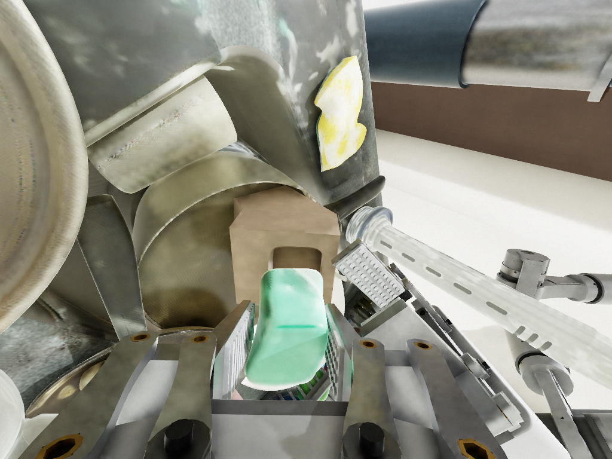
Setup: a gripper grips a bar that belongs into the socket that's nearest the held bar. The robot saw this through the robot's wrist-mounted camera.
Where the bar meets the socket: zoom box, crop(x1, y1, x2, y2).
crop(210, 250, 410, 450)
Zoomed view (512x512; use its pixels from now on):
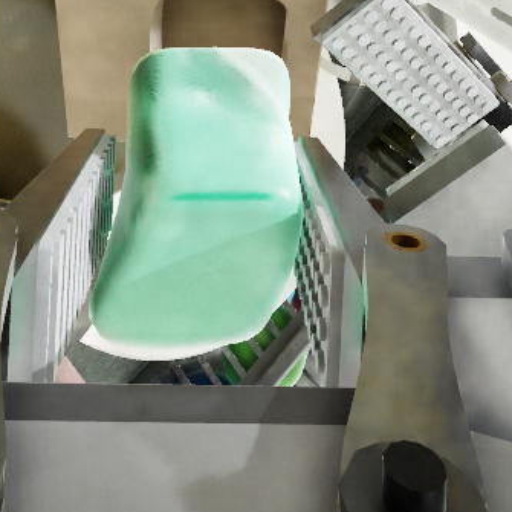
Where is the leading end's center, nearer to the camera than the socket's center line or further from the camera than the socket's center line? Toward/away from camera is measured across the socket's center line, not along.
Nearer
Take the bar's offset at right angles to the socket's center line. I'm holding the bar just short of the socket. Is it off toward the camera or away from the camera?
It's off toward the camera.
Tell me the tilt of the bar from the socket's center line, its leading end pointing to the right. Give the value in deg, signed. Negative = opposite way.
-3
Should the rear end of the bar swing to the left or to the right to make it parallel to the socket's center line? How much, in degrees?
Left, 3 deg
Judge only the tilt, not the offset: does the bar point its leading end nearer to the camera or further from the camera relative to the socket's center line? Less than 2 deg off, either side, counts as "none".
Further
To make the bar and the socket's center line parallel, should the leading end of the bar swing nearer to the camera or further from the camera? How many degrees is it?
Nearer, 4 deg
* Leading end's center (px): (206, 125)
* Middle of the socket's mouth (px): (217, 59)
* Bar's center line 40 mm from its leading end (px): (197, 261)
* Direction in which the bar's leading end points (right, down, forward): [-0.01, -0.39, 0.92]
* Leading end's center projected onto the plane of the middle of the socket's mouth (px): (217, 55)
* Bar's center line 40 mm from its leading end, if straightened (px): (185, 269)
